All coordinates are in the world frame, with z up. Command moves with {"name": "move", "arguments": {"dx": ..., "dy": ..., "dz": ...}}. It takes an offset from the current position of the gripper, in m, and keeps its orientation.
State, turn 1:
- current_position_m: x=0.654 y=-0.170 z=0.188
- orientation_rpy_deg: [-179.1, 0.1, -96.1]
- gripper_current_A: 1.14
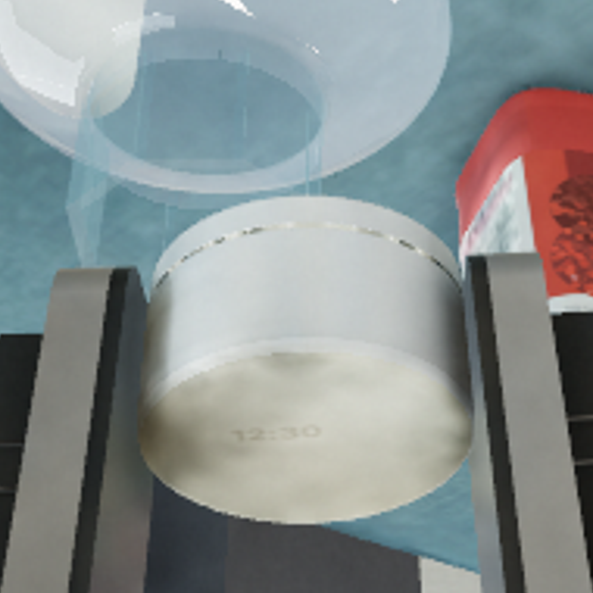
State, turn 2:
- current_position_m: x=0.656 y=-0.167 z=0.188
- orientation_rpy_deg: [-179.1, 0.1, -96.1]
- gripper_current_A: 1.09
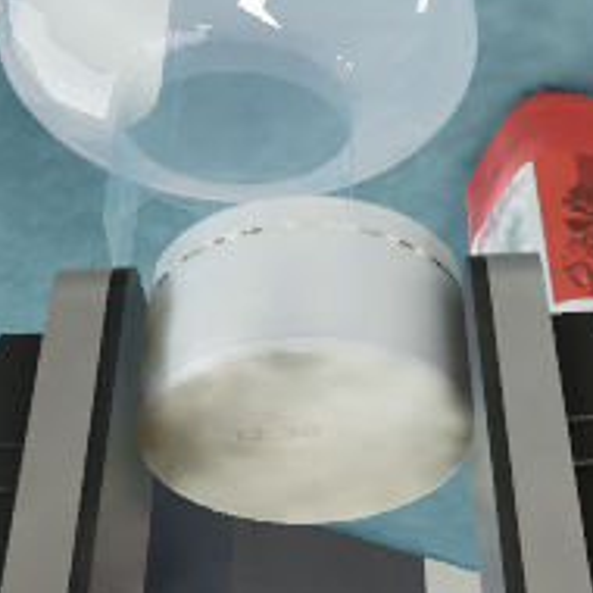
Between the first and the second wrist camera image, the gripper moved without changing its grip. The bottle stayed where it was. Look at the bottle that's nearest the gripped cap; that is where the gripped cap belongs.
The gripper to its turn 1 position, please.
{"name": "move", "arguments": {"dx": -0.002, "dy": -0.003, "dz": 0.000}}
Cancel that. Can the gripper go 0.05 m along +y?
{"name": "move", "arguments": {"dx": 0.000, "dy": 0.050, "dz": 0.000}}
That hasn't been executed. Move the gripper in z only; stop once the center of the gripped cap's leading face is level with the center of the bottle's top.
{"name": "move", "arguments": {"dx": 0.000, "dy": 0.000, "dz": -0.004}}
